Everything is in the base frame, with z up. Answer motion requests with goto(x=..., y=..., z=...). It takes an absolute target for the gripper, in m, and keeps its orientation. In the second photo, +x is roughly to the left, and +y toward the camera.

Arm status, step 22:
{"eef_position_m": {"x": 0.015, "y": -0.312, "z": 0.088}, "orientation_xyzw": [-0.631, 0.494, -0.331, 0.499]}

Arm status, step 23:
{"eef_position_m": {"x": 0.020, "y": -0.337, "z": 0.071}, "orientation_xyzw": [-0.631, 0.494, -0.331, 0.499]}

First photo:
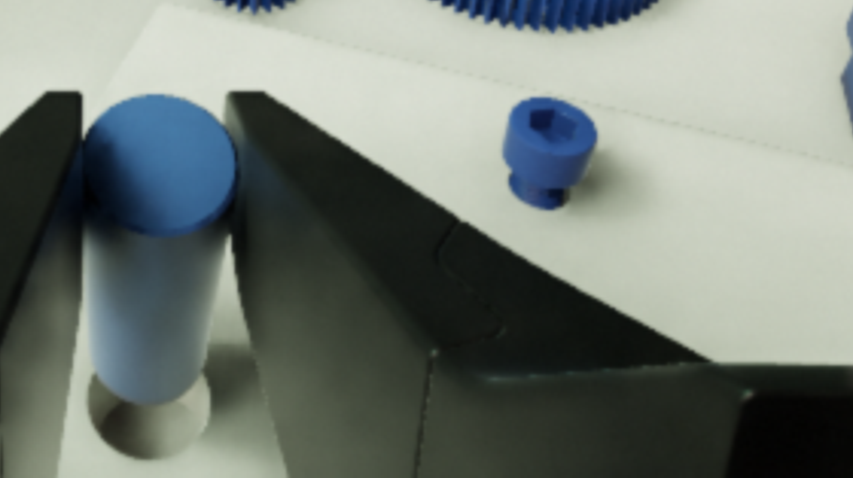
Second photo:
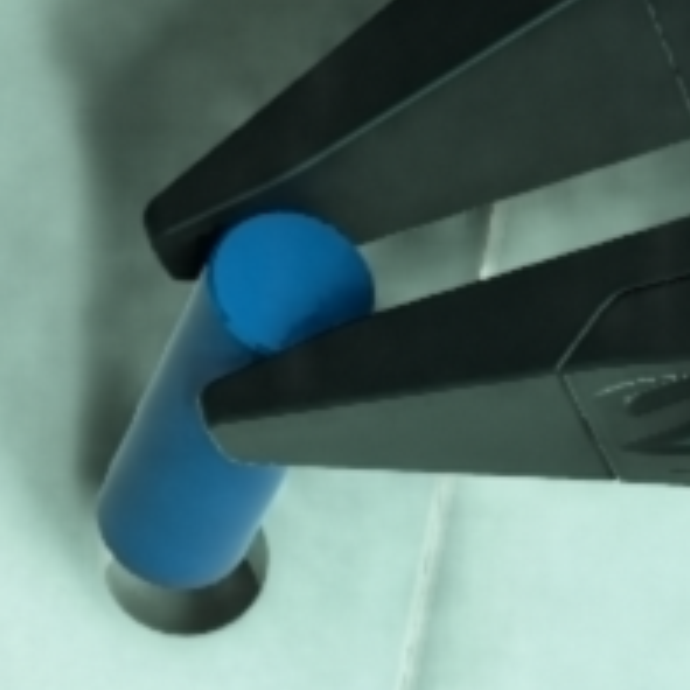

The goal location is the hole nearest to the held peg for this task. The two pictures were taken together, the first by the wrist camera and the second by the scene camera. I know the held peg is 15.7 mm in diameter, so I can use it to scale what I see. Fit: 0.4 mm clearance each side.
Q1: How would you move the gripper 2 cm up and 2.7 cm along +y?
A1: goto(x=0.020, y=-0.310, z=0.091)
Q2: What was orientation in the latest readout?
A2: [-0.631, 0.494, -0.331, 0.499]
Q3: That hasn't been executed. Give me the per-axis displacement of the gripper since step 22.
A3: {"x": 0.005, "y": -0.025, "z": -0.017}
